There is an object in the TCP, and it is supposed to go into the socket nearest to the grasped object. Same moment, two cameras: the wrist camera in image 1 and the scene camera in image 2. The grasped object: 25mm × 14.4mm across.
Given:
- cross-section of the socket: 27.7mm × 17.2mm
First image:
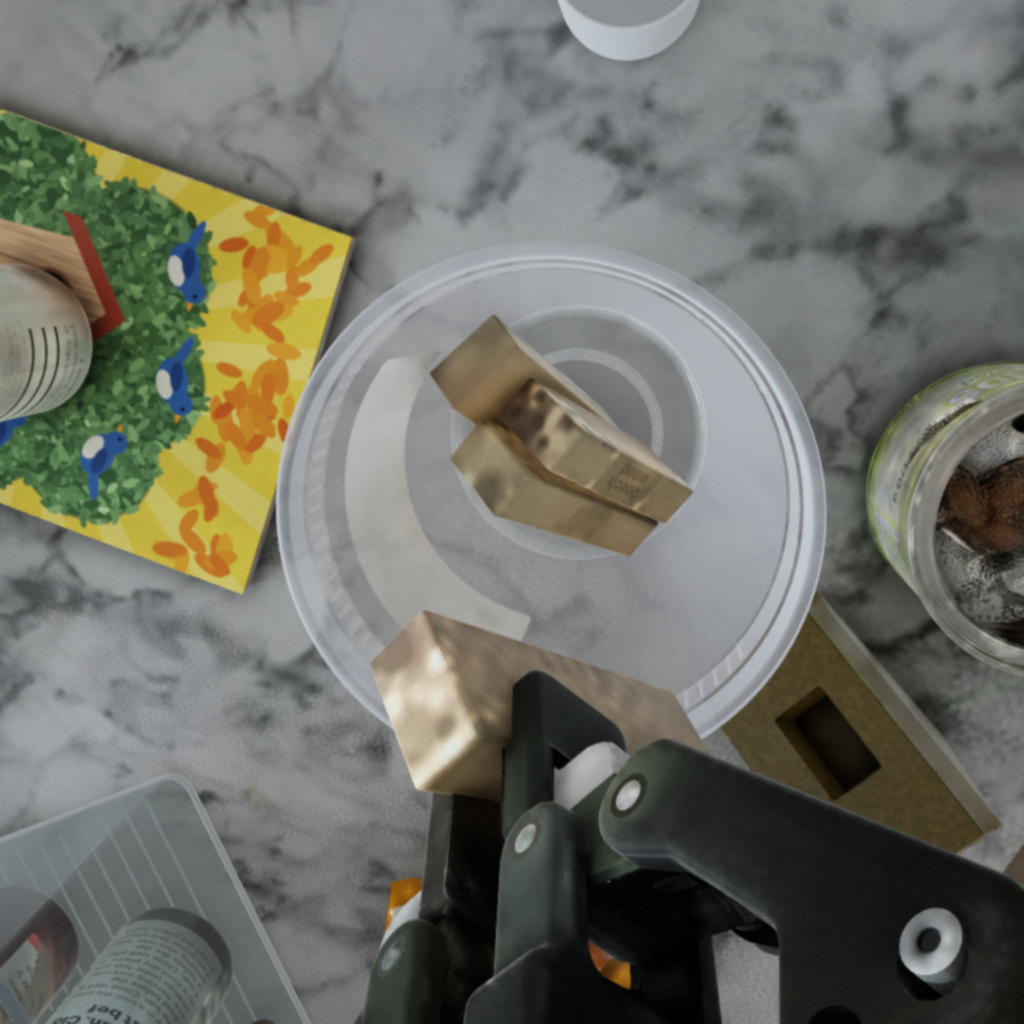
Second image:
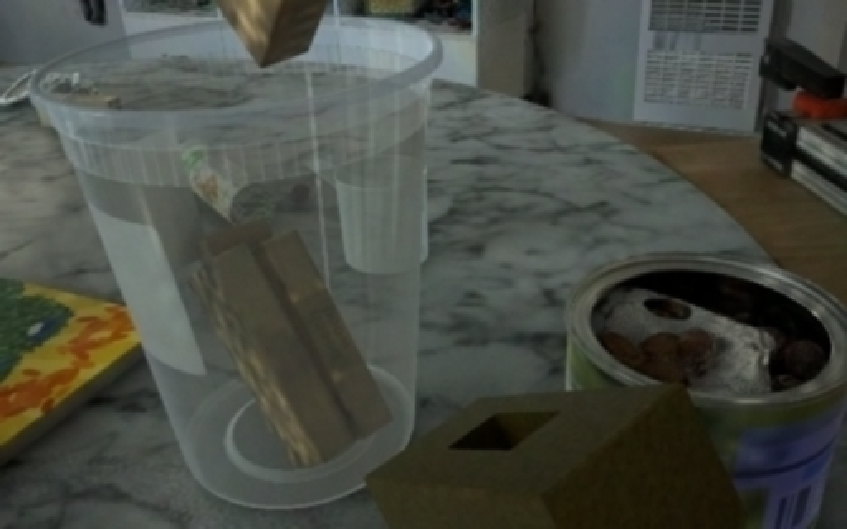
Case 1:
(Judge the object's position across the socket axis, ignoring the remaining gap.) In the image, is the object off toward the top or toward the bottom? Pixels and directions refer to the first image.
Bottom
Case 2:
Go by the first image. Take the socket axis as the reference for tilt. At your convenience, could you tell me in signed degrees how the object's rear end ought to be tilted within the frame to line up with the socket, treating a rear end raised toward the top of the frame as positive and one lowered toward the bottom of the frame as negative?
-9°
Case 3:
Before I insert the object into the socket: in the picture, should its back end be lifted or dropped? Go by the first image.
Dropped
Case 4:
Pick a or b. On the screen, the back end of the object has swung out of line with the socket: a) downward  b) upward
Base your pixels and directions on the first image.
b
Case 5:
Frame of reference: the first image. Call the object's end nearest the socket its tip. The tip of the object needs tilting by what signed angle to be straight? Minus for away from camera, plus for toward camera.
-8°
